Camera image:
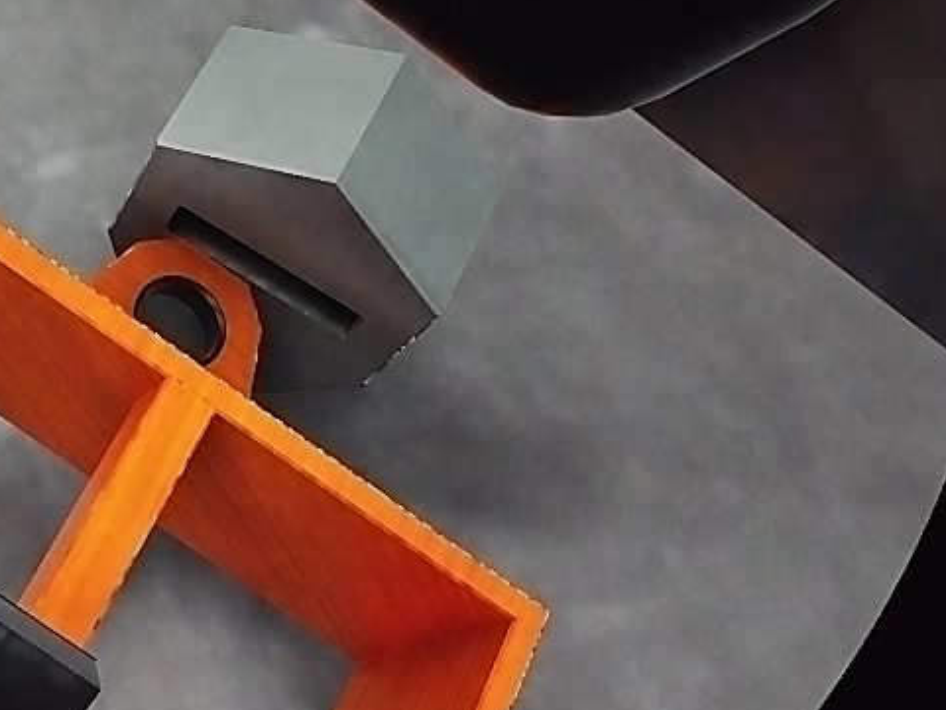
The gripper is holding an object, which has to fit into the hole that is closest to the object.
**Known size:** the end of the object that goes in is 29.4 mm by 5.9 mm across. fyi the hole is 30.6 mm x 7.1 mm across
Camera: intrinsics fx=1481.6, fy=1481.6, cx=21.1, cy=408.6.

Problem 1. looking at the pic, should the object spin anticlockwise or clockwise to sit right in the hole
anticlockwise
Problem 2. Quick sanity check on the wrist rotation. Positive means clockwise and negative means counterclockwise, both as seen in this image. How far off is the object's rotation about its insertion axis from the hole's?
7°
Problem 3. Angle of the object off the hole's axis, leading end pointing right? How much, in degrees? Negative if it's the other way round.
0
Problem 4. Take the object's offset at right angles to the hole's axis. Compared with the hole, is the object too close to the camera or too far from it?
Too far
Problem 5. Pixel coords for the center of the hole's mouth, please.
[263, 272]
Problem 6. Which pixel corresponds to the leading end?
[207, 268]
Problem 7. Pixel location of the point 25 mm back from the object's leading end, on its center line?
[130, 400]
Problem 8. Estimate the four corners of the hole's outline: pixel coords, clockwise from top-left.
[179, 204], [365, 318], [345, 339], [164, 228]
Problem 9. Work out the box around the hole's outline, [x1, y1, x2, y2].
[164, 204, 365, 339]
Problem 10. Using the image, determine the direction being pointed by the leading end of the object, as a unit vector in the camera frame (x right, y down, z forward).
[0.48, -0.77, 0.42]
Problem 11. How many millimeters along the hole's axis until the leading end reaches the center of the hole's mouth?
1.1 mm
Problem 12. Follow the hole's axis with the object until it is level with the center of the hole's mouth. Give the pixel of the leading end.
[211, 262]
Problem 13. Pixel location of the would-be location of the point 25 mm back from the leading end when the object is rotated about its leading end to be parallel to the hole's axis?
[130, 400]
